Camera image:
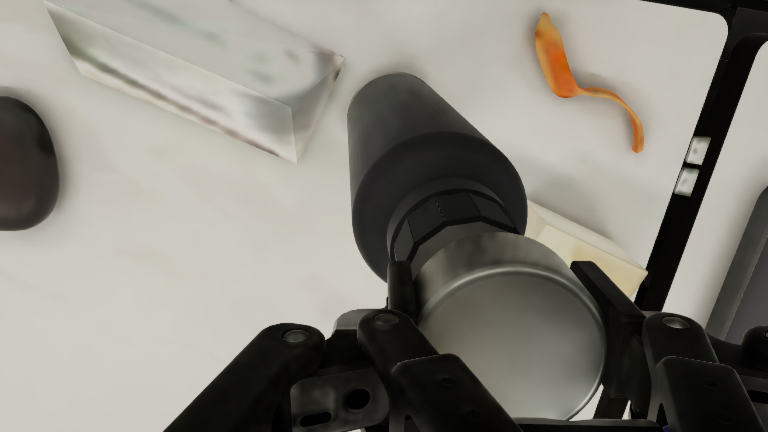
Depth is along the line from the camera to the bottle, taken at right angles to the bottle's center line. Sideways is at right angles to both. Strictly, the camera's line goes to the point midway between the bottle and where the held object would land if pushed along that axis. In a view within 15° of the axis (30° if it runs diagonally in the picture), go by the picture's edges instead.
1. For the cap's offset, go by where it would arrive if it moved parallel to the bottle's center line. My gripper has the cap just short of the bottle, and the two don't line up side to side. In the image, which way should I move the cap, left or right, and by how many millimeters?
Left, 1.9 mm
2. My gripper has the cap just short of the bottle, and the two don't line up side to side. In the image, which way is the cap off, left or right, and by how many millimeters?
Right, 1.9 mm
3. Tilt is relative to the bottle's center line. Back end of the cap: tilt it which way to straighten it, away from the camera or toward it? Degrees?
Away from the camera, 6°
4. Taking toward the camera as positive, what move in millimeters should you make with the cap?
2.6 mm
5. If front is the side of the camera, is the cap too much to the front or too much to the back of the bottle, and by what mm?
Too much to the back, 2.6 mm.
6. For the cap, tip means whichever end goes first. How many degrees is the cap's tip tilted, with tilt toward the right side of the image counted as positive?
4°
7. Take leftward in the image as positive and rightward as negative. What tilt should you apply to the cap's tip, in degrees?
4°
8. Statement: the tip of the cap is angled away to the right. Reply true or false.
true
